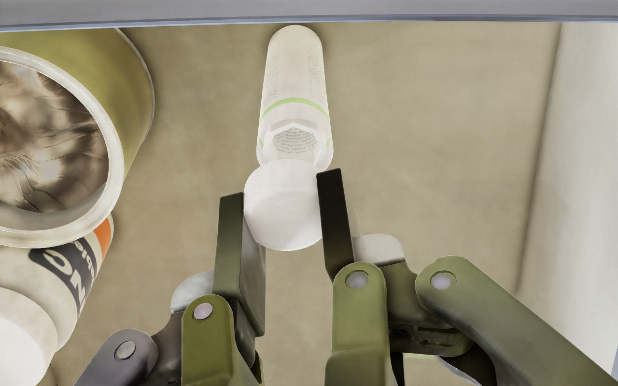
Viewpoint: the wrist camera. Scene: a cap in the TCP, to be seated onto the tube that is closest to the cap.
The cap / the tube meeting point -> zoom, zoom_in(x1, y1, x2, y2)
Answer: zoom_in(190, 70, 370, 250)
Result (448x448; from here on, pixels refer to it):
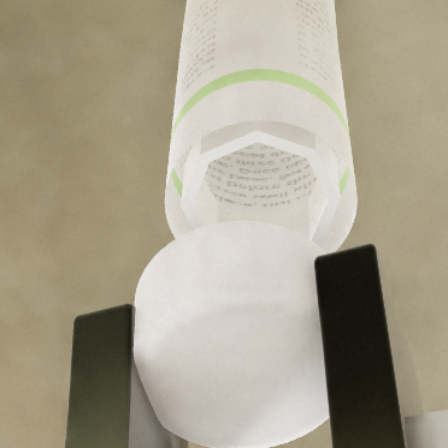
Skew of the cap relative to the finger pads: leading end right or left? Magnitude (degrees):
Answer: Left, 1 degree
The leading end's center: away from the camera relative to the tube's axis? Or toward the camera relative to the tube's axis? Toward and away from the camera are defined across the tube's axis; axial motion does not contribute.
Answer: Away
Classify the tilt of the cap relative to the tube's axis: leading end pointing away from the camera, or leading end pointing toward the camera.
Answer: Toward
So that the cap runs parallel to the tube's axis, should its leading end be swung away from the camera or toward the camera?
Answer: Away
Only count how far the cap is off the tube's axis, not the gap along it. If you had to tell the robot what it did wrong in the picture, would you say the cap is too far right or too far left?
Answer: I'd say it's too far left.
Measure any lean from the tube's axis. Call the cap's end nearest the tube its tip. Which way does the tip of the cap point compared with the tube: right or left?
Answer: Left
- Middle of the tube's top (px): [260, 203]
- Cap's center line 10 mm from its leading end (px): [242, 356]
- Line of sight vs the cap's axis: 36 degrees
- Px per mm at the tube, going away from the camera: 7.1
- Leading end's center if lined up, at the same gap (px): [259, 263]
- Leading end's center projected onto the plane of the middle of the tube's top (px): [242, 241]
